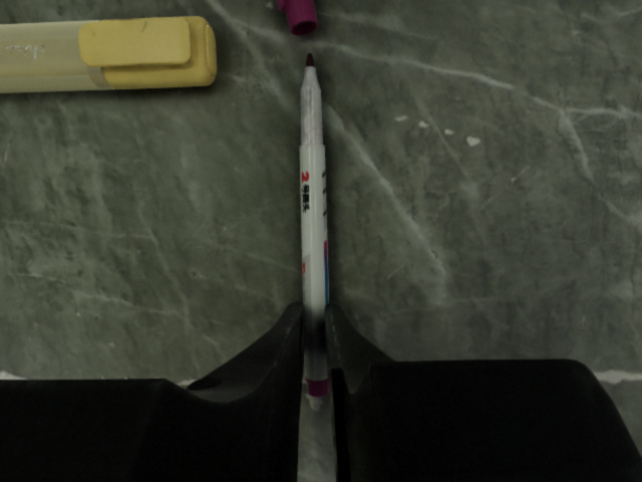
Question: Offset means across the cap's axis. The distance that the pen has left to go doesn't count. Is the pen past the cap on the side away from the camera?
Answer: Yes
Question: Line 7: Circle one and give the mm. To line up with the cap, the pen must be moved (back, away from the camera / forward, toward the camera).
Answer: Forward, toward the camera, 1.9 mm
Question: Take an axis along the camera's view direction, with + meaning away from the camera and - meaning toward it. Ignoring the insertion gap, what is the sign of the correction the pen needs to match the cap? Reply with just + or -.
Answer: -
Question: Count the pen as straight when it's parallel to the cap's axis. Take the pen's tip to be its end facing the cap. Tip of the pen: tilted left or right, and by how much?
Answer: Right by 11°
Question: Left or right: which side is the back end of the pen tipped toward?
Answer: Left
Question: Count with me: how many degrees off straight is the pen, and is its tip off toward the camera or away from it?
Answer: 3 degrees, away from the camera.
